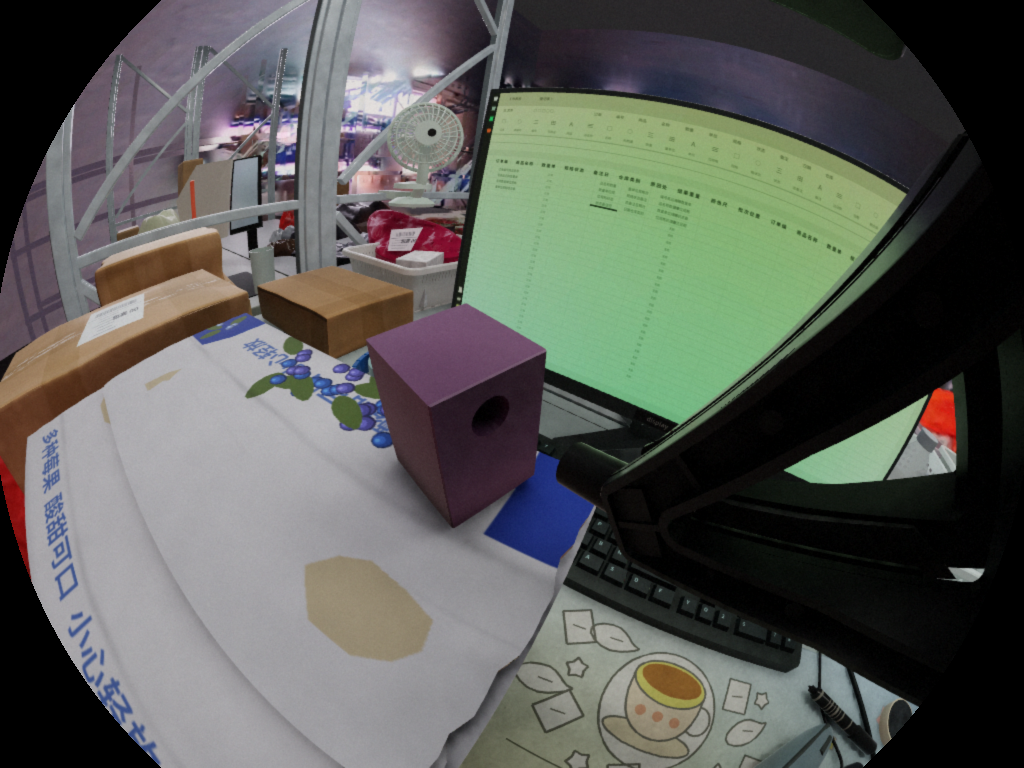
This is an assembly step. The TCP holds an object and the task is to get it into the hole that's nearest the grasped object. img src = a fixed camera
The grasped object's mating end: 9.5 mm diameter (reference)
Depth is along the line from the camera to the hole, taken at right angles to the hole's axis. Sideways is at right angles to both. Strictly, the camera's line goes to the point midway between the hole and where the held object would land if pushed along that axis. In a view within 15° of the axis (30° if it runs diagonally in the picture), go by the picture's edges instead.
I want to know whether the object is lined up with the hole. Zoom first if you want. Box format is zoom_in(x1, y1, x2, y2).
zoom_in(420, 300, 650, 530)
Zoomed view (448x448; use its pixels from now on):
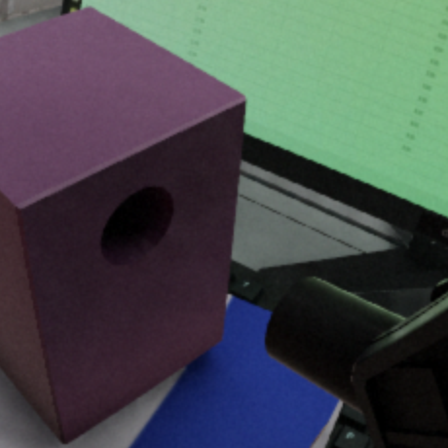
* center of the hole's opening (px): [138, 226]
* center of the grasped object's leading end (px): [295, 318]
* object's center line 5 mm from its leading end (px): [335, 340]
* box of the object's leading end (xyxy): [264, 276, 323, 359]
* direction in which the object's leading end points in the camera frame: [-0.67, -0.29, 0.68]
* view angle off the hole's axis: 55 deg
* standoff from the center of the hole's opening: 23.6 mm
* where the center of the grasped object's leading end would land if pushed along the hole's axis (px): [143, 197]

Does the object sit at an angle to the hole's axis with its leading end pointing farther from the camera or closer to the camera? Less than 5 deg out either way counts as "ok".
farther

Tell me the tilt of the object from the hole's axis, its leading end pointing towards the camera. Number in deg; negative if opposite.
-9

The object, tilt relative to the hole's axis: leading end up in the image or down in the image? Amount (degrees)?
down, 8 deg

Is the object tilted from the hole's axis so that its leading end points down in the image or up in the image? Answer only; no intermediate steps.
down

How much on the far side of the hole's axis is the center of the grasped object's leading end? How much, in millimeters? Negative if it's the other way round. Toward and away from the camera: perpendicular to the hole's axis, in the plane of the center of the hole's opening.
-3.0
